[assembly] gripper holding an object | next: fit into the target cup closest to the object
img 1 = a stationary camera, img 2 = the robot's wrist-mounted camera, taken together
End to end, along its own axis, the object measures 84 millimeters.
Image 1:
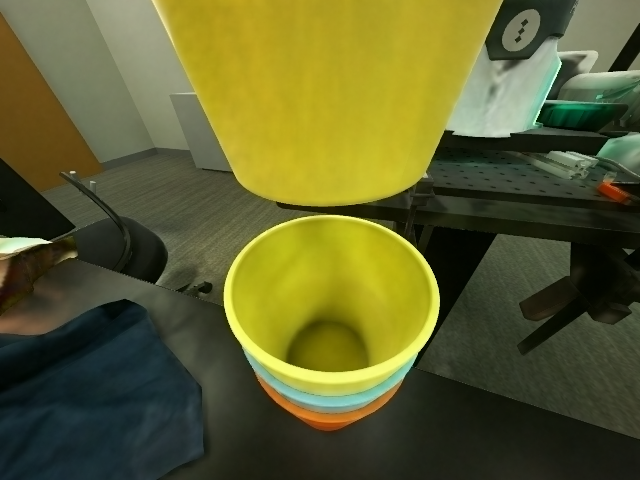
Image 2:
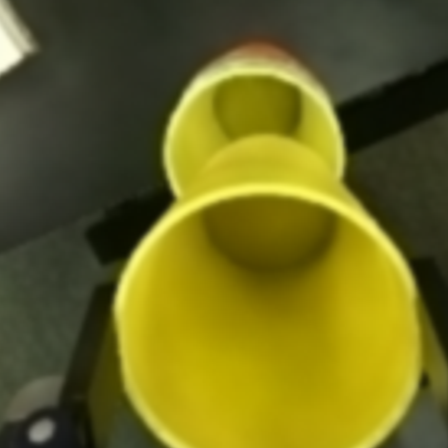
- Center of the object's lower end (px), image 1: [328, 163]
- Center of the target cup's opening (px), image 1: [329, 266]
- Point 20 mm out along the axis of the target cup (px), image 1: [330, 224]
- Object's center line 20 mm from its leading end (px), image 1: [327, 84]
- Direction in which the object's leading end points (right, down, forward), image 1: [0.04, 0.77, 0.63]
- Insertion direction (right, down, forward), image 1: [0.01, 0.79, 0.62]
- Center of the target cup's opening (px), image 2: [253, 156]
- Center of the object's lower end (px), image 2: [267, 205]
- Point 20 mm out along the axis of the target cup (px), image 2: [252, 173]
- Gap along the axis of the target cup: 0.037 m
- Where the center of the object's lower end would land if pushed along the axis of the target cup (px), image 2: [267, 169]
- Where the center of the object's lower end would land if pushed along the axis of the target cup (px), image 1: [327, 252]
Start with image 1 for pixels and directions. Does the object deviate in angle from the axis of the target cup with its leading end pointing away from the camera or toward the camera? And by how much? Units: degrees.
Away, 1.4°
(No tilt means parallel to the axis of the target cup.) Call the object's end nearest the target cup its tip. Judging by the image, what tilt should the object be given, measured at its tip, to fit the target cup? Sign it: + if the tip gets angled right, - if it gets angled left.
-1.7°
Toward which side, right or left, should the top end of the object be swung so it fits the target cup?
right
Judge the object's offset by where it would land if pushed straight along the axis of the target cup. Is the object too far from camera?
Yes
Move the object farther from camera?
No
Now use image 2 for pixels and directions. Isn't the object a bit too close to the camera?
No
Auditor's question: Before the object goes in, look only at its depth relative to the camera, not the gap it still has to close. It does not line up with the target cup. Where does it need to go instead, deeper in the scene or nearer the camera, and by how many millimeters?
Nearer the camera, 5 mm
